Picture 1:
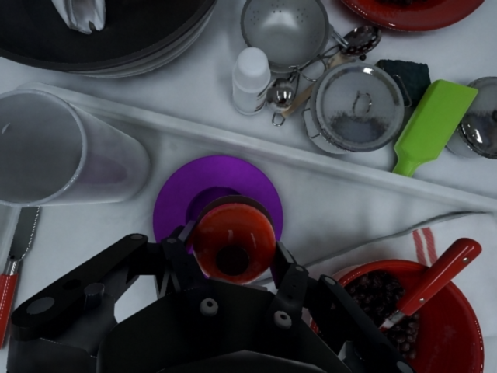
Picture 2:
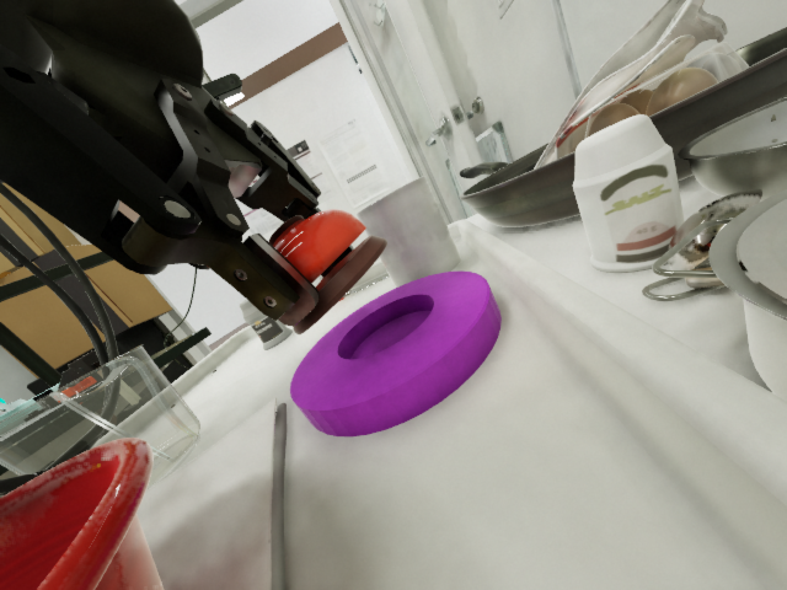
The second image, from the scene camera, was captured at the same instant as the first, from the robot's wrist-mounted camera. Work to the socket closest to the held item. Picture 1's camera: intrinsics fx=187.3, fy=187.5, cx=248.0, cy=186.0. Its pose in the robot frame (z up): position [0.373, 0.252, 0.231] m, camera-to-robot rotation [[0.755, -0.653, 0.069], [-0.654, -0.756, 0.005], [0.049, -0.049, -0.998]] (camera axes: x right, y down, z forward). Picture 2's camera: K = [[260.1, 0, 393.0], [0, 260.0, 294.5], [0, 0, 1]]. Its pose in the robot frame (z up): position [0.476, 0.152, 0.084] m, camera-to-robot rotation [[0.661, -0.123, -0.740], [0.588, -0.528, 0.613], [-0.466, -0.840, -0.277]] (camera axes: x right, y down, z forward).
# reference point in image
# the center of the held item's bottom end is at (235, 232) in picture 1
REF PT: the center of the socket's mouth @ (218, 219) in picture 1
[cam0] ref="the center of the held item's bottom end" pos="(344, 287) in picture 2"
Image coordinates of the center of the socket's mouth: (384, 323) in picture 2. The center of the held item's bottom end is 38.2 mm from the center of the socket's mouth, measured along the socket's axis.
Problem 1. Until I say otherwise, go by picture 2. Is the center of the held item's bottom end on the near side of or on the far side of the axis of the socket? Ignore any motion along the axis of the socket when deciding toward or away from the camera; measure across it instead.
Near side

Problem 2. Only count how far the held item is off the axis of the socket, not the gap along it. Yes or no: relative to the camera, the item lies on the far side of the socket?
No

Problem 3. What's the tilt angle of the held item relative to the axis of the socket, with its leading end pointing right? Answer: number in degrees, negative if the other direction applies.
16

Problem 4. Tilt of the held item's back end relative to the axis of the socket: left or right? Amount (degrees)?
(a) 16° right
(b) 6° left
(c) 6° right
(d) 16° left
d

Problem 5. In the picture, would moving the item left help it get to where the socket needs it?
No
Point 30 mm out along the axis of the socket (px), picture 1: (215, 223)
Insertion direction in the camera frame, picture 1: [-0.05, 0.05, 1.00]
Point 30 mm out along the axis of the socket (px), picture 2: (362, 286)
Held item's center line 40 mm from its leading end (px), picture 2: (288, 235)
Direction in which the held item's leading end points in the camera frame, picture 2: [0.69, 0.68, 0.25]
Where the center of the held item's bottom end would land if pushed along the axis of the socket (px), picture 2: (376, 340)
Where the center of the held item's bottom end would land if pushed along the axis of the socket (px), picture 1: (236, 226)

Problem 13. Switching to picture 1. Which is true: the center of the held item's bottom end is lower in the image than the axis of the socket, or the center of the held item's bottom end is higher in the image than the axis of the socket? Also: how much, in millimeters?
Lower, 7.6 mm

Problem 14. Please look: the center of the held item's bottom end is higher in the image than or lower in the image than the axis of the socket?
Lower
